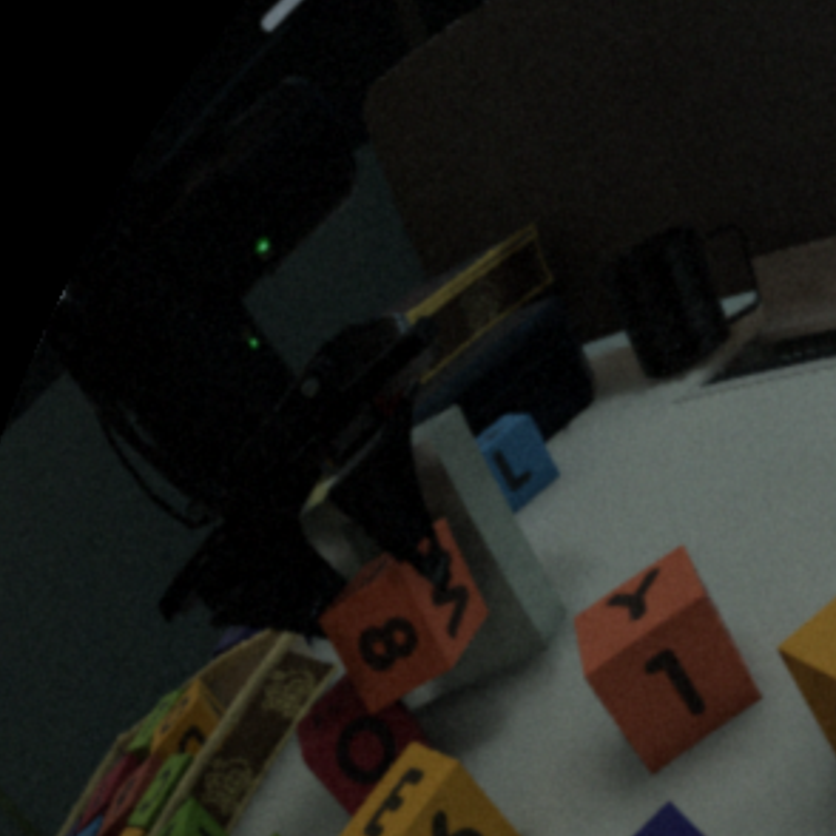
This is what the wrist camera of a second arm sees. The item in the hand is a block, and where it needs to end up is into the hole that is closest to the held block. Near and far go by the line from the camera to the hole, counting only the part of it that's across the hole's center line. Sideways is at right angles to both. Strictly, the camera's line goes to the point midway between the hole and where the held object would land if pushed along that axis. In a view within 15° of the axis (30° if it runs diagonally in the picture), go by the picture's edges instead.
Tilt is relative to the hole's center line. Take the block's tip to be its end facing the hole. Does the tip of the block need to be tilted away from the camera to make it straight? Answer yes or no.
no

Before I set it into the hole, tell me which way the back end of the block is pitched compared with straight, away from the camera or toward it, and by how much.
Toward the camera by 11°

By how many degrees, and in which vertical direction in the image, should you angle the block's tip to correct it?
4° up

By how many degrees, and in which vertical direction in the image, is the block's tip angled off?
4° down

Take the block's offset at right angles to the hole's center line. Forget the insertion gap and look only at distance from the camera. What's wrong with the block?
Too close to the camera.

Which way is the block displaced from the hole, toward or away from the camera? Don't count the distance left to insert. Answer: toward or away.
toward

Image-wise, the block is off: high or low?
Low

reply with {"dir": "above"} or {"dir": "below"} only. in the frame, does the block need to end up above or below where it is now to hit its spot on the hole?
{"dir": "above"}
